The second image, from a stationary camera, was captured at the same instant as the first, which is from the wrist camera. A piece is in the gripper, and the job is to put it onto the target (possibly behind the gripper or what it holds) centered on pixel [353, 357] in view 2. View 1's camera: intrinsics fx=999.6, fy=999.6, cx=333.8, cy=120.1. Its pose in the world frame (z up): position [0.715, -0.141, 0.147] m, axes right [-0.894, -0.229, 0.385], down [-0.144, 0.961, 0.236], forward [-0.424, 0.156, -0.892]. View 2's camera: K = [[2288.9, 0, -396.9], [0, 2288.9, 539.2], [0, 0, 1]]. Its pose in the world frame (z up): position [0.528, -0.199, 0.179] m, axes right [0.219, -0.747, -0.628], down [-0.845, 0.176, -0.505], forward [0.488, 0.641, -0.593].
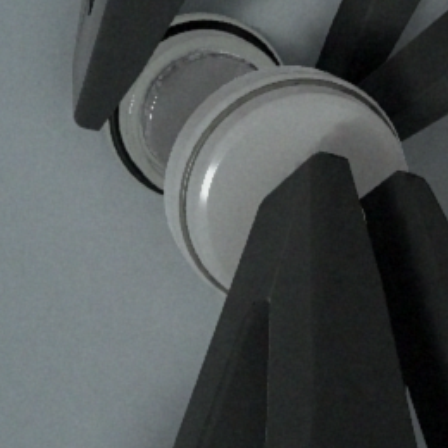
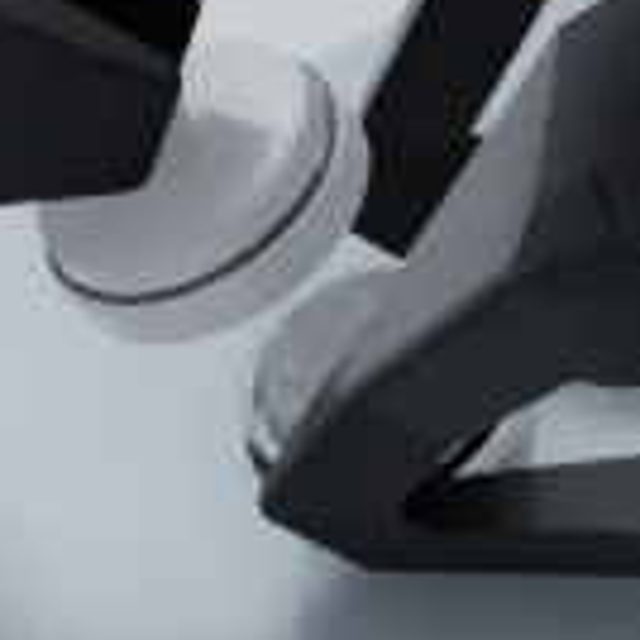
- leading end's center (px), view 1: x=281, y=182
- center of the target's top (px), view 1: x=214, y=120
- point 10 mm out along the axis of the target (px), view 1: x=235, y=138
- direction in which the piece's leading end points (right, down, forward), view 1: [-0.36, -0.22, 0.91]
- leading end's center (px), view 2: x=214, y=216
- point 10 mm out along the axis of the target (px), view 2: x=307, y=299
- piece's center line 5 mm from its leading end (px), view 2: x=189, y=182
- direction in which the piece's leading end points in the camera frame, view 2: [0.61, 0.53, 0.59]
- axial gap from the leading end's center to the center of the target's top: 26 mm
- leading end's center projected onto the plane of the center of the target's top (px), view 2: x=338, y=372
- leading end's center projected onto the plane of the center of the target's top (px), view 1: x=221, y=131
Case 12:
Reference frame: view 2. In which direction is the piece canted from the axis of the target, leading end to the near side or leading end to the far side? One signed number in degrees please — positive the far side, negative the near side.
-1
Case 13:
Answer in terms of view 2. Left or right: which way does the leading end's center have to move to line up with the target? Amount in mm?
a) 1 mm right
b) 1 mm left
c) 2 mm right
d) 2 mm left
c
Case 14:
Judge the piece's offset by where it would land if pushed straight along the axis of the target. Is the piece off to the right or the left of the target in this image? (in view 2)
The left
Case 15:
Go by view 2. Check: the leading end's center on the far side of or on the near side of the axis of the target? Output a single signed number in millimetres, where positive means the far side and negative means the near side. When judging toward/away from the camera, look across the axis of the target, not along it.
0
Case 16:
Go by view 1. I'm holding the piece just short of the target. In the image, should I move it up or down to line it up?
up
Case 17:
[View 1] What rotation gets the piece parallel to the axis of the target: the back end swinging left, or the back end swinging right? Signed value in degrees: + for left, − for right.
-1
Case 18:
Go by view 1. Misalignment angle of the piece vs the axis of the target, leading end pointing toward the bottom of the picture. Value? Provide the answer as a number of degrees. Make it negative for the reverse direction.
1
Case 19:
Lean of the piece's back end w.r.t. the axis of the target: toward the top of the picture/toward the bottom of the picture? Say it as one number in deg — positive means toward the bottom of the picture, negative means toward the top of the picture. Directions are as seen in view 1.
-1
